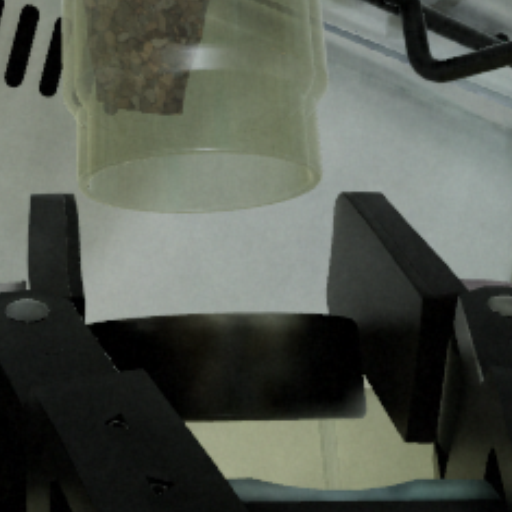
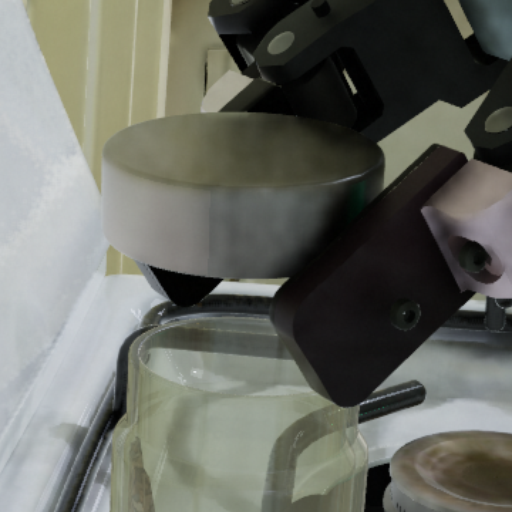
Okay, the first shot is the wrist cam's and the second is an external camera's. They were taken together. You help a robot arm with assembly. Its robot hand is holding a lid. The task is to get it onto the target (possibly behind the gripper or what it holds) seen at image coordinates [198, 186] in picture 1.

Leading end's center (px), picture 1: (209, 326)
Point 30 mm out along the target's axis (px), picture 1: (208, 383)
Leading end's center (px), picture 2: (240, 232)
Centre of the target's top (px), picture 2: (245, 354)
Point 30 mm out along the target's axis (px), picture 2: (254, 175)
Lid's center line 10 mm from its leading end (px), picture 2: (242, 171)
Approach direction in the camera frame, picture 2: [-0.02, 0.94, 0.33]
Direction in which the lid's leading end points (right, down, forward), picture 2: [0.00, 0.93, 0.36]
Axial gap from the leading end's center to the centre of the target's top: 21 mm
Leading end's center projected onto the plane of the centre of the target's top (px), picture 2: (233, 359)
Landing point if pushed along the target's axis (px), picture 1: (202, 191)

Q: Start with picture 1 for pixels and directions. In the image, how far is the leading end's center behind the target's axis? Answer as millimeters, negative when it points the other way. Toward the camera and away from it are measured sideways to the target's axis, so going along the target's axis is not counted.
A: 3

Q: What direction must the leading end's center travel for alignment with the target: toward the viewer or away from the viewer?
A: Toward

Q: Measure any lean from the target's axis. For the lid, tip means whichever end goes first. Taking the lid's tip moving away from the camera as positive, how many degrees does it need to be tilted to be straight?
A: 2°

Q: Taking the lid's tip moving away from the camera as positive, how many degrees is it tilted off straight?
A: -2°

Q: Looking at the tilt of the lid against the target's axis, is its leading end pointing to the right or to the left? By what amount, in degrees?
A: 1° left

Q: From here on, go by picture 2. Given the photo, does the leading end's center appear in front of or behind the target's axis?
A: In front
